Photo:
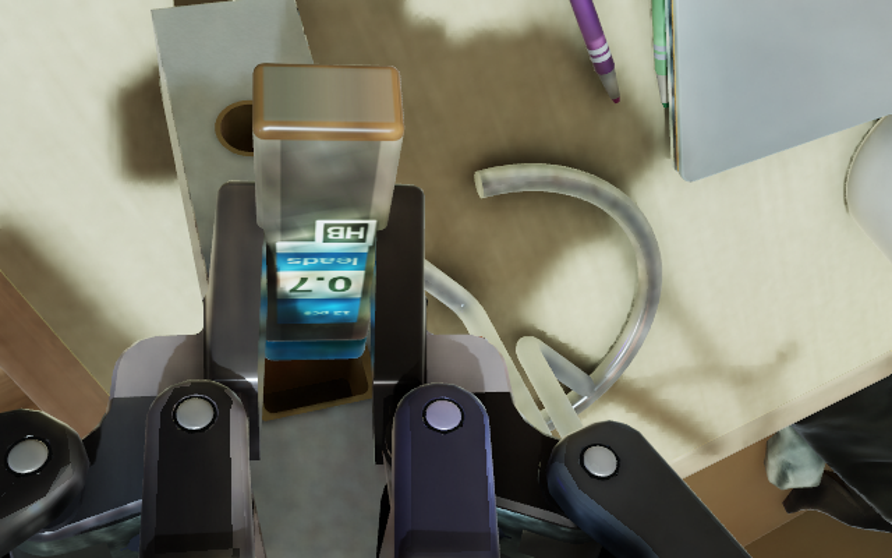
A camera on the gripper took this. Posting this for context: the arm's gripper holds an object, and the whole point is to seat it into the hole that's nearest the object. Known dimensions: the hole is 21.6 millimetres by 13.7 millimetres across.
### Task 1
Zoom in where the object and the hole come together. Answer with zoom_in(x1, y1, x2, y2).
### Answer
zoom_in(0, 40, 490, 530)
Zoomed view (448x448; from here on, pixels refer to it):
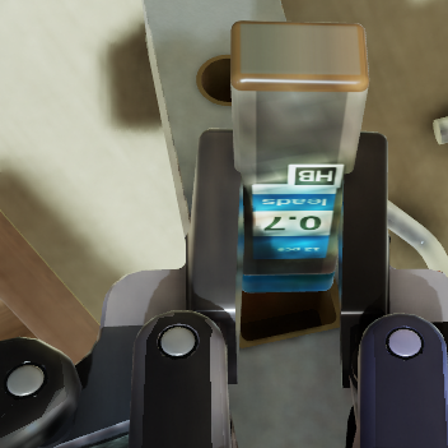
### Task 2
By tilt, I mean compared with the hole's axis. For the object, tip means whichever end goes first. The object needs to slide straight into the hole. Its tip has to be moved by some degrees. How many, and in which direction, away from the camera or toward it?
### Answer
2 degrees, toward the camera.
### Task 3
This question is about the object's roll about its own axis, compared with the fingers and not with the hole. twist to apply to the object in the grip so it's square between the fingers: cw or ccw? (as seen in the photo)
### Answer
cw
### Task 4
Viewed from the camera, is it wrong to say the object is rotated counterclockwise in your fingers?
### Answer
No
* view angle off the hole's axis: 24 degrees
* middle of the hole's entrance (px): (284, 304)
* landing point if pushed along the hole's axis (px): (282, 310)
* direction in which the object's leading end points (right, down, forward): [-0.14, 0.46, 0.88]
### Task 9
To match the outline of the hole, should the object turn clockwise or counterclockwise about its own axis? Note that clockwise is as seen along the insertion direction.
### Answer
counterclockwise
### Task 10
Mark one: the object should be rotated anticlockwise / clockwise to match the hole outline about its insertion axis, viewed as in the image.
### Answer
anticlockwise
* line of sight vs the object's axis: 24 degrees
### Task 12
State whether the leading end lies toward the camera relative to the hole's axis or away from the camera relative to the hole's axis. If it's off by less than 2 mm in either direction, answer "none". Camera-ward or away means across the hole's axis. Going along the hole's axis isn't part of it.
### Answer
none
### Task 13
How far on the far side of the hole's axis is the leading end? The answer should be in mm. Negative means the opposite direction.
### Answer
-1.6
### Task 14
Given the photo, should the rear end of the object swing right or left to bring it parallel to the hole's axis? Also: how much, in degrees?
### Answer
0 degrees
